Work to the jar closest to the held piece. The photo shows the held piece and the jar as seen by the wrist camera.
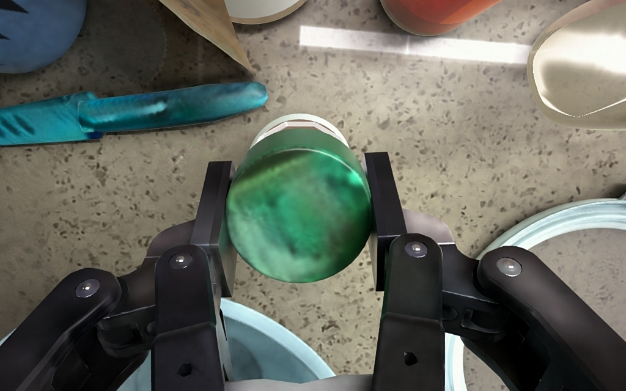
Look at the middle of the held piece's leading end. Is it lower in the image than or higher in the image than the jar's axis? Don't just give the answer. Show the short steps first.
Leading end at (300, 195), jar at (300, 177)
Gap along the axis ≈ 7.1 mm
Pushed straight on, it lands at (300, 191)
Its miss has a component of 14.6 px toward the bottom of the picture
Scale that way ≈ 3.09 px/mm
Offset = 14.6 / 3.09 = 4.7 mm
=> lower

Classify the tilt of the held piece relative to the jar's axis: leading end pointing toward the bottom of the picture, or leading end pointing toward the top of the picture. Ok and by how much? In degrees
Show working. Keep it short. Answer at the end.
Leading end at (300, 195)
10 mm back along its center line: (299, 208)
If it were straight, that would be at (300, 200)
The difference has a component of 8.1 px toward the bottom of the picture
At about 3.46 px/mm, that's 8.1 / 3.46 = 2.3 mm
Its rear end leans asin(2.3 / 10) = 13° that way, so its leading end points toward the top of the picture
=> up, 13 degrees

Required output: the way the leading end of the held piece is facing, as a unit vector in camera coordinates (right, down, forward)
[-0.01, -0.38, 0.93]

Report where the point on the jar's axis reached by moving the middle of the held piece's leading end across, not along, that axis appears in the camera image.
(299, 179)
